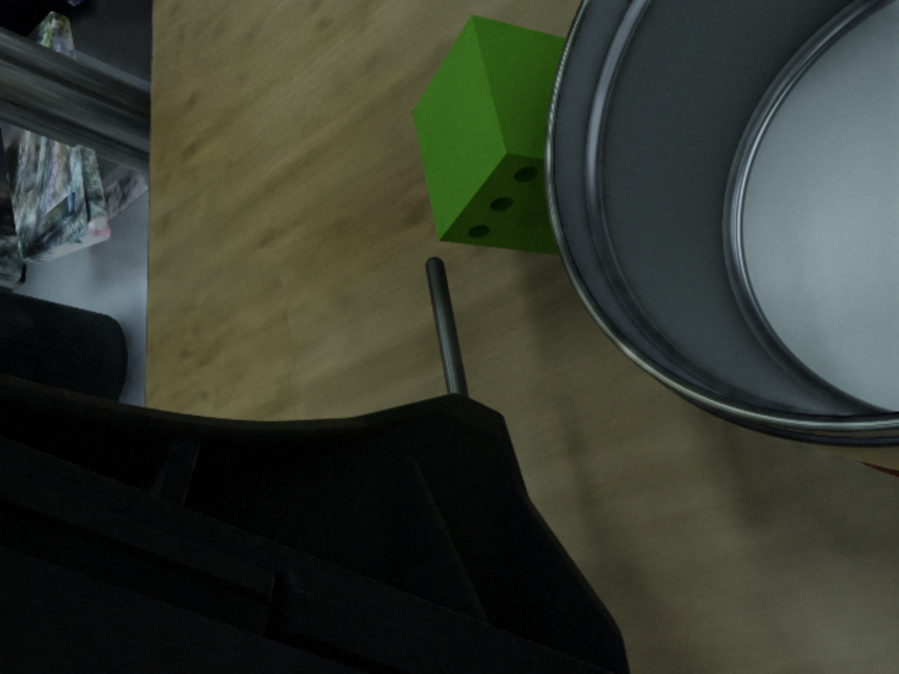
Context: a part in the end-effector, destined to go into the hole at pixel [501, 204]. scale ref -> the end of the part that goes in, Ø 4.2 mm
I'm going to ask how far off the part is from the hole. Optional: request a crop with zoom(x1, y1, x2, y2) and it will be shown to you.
zoom(260, 120, 550, 410)
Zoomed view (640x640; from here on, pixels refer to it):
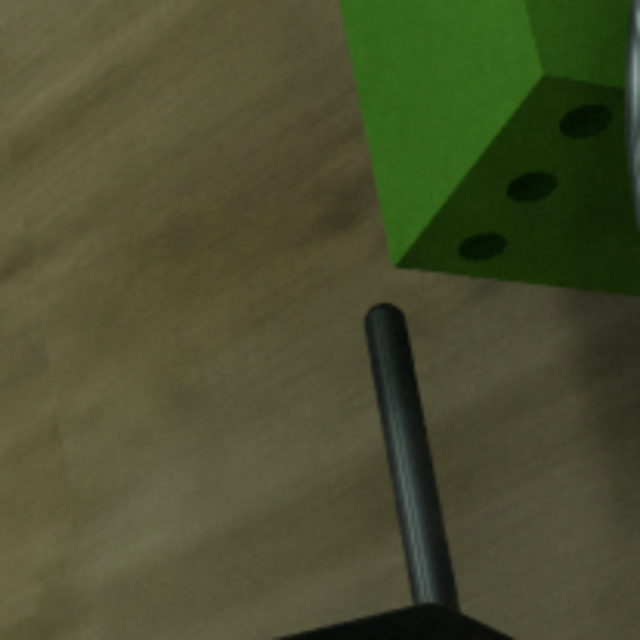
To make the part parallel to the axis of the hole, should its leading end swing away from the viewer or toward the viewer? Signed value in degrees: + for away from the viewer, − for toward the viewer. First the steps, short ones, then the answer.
If it were straight, the part would be seen about 59° from end-on
It's seen about 60° from end-on
Its rear end leans 60 - 59 = 1° away from the viewer, so its leading end points toward the viewer
So: 1
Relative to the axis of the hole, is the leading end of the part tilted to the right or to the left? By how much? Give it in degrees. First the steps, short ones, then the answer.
Leading end at (382,311)
30 mm back along its center line: (432,582)
If it were straight, that would be at (435,580)
The difference has a component of 3.2 px to the left
At about 10.61 px/mm, that's 3.2 / 10.61 = 0.3 mm
Its rear end leans asin(0.3 / 30) = 1° that way, so its leading end points to the right
So: 1° right
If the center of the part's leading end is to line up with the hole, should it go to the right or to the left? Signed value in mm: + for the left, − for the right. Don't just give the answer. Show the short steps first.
Leading end at (382,311), hole at (532,186)
Gap along the axis ≈ 15.5 mm
Pushed straight in, it lands at (357,185)
Its miss has a component of 169.9 px to the left
Scale that way ≈ 9.49 px/mm
Offset = 169.9 / 9.49 = 17.9 mm
So: -17.9
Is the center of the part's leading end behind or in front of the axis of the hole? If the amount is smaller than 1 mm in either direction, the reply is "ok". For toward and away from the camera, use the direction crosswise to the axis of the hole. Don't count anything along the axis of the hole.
In front
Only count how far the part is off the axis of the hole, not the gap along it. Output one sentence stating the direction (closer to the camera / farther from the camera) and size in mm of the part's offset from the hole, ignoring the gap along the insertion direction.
The part is 7.4 mm closer to the camera.
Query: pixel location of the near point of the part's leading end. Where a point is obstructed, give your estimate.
(379,300)
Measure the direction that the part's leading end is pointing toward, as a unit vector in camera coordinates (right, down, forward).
[-0.16, -0.89, 0.43]
